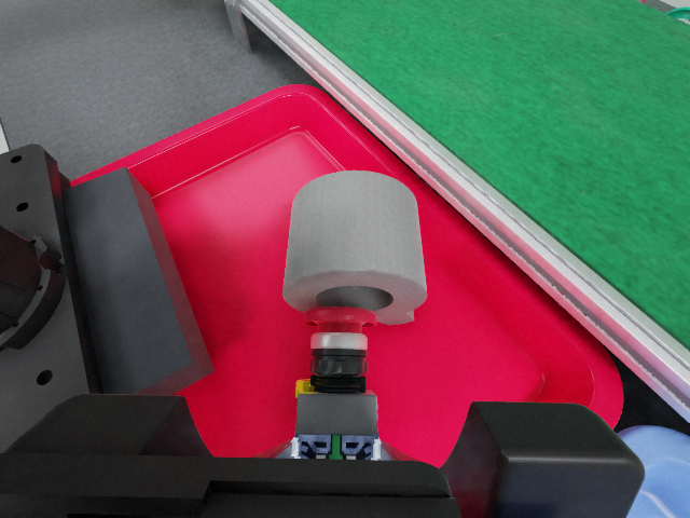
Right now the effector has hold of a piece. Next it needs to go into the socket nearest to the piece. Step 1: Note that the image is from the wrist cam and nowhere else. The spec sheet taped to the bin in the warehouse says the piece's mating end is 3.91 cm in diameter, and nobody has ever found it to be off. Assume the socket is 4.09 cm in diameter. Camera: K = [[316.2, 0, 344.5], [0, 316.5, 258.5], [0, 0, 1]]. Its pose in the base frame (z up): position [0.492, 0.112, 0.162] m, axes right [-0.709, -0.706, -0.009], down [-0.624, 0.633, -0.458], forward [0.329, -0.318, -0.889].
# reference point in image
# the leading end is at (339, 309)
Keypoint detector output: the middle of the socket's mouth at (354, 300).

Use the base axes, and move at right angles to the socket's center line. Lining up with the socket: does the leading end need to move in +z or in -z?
+z
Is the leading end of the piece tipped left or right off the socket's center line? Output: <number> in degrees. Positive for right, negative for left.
+0.4
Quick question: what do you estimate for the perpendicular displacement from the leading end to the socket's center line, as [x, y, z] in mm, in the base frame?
[-5.5, -5.3, 4.6]
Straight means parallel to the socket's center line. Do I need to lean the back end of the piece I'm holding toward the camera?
Yes.
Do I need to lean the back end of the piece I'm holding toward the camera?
Yes.
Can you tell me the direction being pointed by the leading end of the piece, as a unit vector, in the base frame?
[0.68, -0.71, 0.16]
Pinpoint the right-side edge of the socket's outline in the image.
(393, 301)
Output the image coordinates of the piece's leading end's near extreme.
(339, 303)
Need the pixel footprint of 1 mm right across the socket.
1.9
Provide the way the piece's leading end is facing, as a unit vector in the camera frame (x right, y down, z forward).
[0.02, -0.95, 0.31]
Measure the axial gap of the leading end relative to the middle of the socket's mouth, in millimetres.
3.4 mm
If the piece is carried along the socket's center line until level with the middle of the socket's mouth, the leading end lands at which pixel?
(340, 303)
